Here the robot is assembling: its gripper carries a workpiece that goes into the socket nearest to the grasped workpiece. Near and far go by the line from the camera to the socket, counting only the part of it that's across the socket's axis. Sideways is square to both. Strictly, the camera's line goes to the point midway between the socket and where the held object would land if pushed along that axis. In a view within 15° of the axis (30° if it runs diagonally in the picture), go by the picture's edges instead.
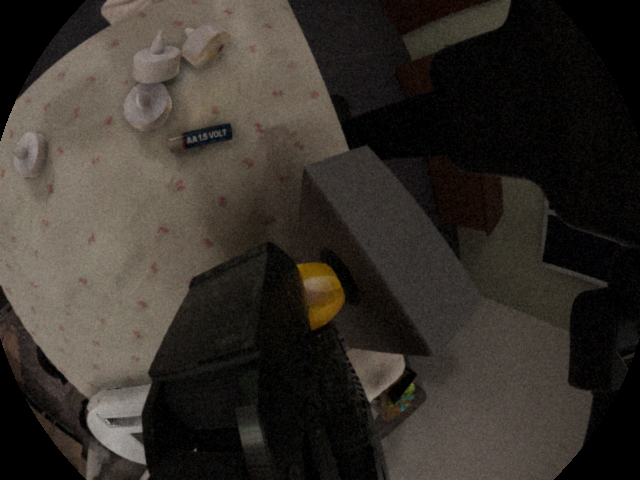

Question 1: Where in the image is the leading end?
(339, 281)
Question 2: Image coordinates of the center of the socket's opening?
(338, 277)
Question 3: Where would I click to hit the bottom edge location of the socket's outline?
(356, 306)
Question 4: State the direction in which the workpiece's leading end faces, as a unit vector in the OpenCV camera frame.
[0.90, -0.43, 0.01]
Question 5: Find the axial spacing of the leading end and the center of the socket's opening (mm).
4.0 mm
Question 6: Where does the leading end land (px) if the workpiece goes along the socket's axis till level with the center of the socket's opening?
(345, 277)
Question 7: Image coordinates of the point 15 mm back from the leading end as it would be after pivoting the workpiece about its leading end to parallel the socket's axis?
(314, 296)
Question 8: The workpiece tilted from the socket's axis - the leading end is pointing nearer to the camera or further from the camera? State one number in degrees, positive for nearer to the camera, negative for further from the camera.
17.9
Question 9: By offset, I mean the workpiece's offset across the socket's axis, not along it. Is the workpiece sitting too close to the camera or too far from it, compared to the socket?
Too close
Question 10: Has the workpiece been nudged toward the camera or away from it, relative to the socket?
Toward it
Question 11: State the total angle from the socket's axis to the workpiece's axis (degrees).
18.9 degrees
